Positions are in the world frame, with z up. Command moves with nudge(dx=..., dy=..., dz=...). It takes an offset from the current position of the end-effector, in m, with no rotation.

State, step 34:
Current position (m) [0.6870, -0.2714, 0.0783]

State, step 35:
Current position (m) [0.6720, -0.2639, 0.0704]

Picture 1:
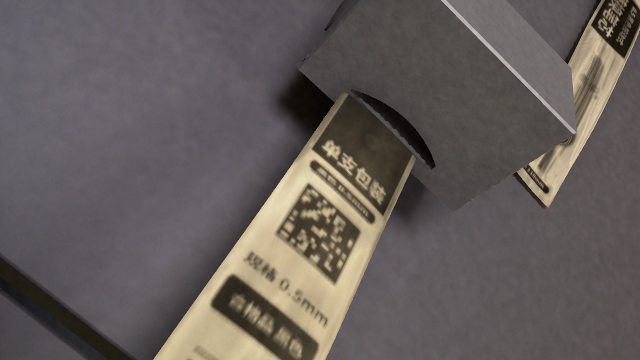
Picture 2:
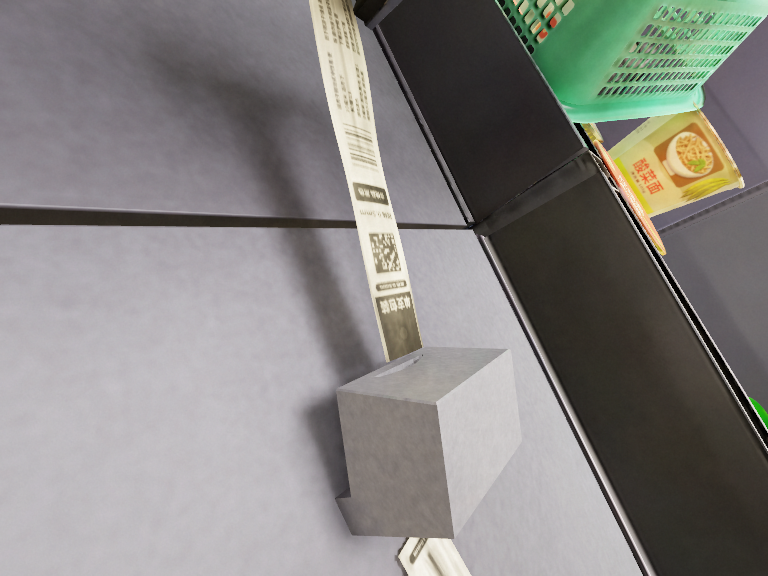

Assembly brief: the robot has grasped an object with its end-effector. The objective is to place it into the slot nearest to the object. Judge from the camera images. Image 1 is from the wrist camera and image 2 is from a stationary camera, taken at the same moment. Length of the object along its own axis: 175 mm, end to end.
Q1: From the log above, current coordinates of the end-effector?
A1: [0.6720, -0.2639, 0.0704]
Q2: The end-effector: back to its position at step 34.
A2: nudge(dx=0.0150, dy=-0.0075, dz=0.0079)
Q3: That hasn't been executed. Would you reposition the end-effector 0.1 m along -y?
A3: nudge(dx=0.0000, dy=-0.1000, dz=0.0000)
